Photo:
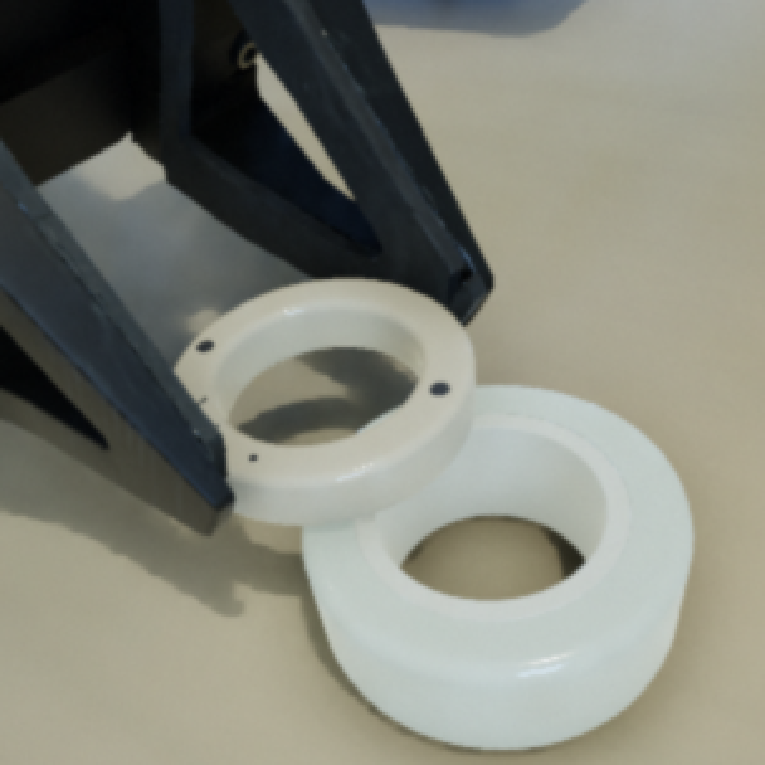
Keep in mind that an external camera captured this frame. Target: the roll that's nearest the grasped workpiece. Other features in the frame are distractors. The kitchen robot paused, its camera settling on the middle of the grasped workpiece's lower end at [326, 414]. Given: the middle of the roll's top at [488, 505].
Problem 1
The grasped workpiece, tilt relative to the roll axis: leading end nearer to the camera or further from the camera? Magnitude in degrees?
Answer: 0°
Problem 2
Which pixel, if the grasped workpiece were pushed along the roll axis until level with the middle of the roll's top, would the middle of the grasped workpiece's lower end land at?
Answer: [327, 418]
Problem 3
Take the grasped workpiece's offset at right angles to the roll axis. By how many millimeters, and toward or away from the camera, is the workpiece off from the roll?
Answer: 19.0 mm away from the camera.
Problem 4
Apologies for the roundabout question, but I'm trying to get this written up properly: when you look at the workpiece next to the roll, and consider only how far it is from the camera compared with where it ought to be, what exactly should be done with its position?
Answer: Move it closer to the camera
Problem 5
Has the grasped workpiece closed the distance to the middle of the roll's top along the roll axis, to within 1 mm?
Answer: Yes
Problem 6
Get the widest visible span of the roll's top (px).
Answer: 390 px
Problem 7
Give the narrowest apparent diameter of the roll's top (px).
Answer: 294 px
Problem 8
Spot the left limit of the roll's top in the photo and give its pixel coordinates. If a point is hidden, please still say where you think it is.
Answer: [300, 534]
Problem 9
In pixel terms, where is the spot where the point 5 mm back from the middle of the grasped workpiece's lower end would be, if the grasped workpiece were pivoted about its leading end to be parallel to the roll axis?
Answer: [319, 385]
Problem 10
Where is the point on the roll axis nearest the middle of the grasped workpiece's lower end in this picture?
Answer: [487, 501]
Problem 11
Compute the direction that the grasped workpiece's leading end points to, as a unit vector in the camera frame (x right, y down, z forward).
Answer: [0.16, 0.67, 0.72]
